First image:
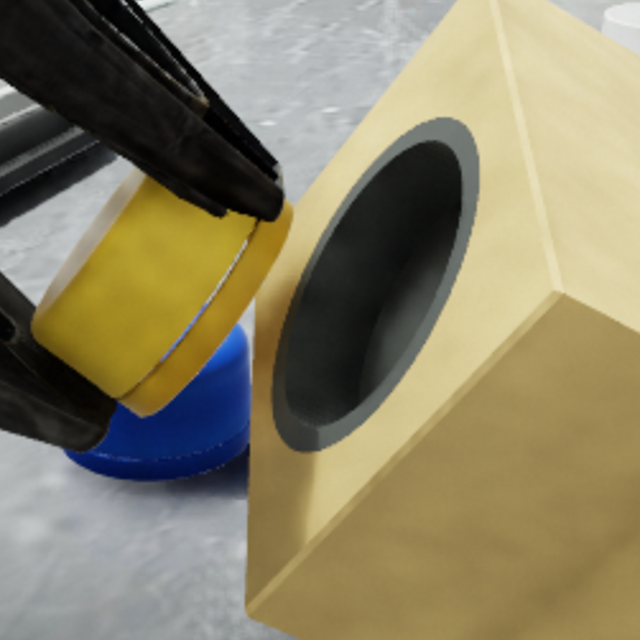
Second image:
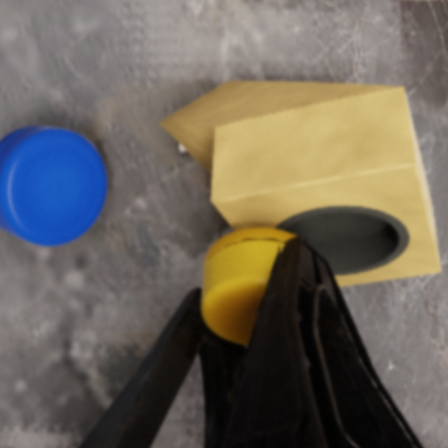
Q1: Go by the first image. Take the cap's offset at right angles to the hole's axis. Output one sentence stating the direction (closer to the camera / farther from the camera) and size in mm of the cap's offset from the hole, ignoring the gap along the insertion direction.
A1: The cap is 18.5 mm farther from the camera.
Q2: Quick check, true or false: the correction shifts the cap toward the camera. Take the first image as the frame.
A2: True
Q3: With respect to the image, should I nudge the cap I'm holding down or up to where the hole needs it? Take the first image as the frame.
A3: up
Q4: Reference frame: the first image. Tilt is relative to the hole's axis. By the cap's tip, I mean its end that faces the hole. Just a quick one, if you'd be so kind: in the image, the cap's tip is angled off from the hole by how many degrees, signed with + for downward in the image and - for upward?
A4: +10°
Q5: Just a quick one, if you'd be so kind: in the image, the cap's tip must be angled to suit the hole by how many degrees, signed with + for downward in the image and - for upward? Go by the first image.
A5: -10°
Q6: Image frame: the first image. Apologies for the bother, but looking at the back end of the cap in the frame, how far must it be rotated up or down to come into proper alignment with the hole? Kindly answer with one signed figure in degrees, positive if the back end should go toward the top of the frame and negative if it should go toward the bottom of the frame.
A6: -10°
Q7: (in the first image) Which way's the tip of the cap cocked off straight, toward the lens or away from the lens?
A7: Toward
